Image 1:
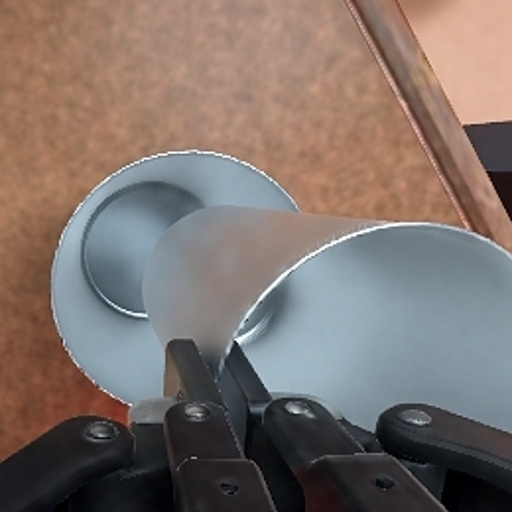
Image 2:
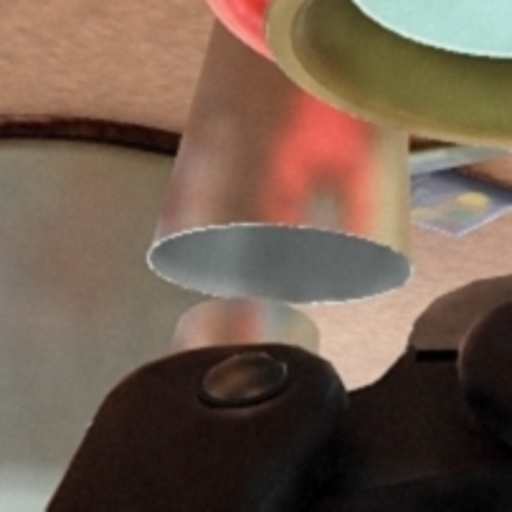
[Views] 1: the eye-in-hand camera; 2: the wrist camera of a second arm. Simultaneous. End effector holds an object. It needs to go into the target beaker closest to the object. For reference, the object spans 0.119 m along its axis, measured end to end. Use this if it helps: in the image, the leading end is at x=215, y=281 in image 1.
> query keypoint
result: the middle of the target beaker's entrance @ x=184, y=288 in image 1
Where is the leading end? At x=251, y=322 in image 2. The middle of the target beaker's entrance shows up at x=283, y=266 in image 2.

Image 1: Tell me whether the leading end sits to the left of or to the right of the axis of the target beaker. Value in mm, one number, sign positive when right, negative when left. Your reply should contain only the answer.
7.2

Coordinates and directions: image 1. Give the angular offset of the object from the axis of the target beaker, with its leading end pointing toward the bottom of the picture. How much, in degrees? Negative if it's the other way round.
-4

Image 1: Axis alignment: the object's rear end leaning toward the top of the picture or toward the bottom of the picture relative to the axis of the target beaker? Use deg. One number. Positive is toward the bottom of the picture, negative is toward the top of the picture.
4

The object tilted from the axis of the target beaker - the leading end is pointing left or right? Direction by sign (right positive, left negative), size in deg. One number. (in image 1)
-7

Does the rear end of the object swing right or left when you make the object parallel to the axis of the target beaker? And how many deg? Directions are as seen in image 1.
left, 7 degrees

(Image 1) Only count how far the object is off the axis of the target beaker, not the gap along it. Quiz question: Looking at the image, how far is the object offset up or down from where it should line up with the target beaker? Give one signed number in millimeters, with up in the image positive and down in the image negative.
+7.3 mm

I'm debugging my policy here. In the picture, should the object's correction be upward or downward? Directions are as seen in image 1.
Downward
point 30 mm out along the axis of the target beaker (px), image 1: x=197, y=302
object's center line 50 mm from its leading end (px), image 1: x=265, y=317
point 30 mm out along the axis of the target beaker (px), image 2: x=274, y=333
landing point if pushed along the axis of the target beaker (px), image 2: x=258, y=265
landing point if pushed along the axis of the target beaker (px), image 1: x=202, y=271
